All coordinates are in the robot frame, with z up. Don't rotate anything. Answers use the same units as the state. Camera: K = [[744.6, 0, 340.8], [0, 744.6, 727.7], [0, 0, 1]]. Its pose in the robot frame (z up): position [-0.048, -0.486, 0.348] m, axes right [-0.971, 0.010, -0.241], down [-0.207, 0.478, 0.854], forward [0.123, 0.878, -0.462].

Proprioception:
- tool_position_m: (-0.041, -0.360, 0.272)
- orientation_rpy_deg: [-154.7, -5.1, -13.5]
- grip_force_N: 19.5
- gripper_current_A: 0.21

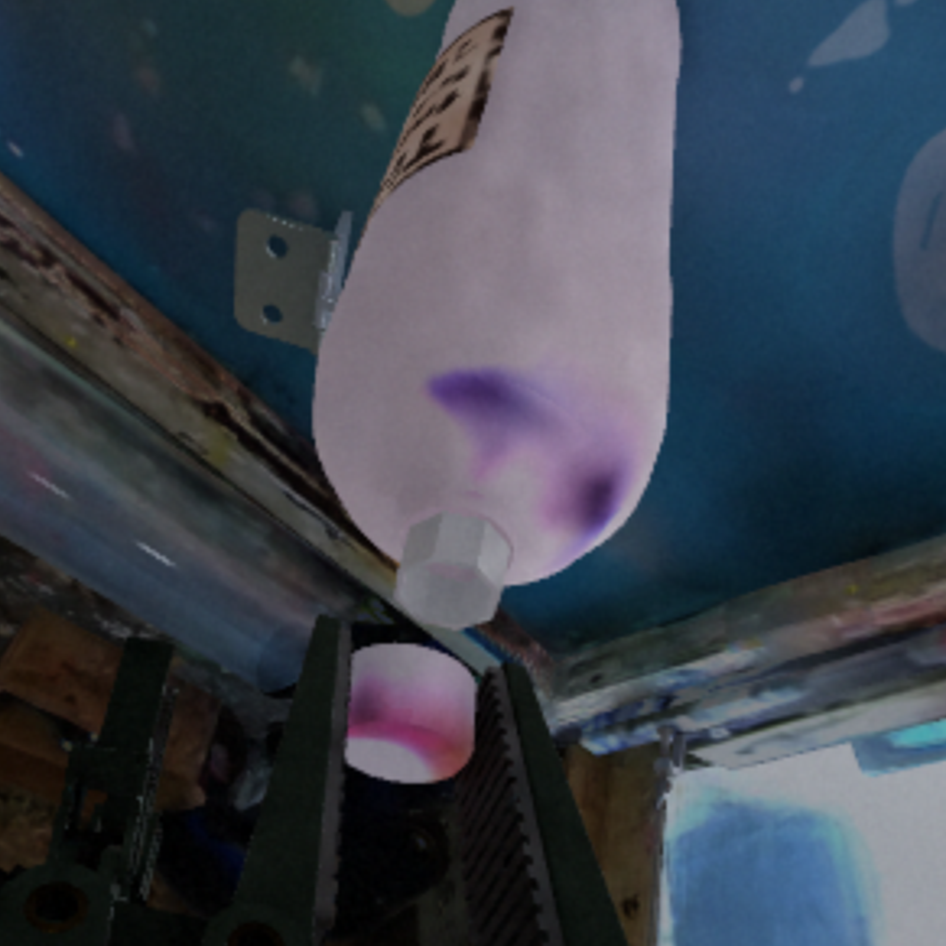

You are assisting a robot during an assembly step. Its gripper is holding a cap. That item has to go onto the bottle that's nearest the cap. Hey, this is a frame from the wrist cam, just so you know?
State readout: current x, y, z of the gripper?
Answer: (-0.041, -0.360, 0.272)
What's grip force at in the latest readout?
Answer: 19.5 N
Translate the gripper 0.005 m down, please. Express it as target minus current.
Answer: (0.000, 0.000, -0.005)
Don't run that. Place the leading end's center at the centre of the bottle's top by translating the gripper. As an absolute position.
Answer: (-0.045, -0.366, 0.253)
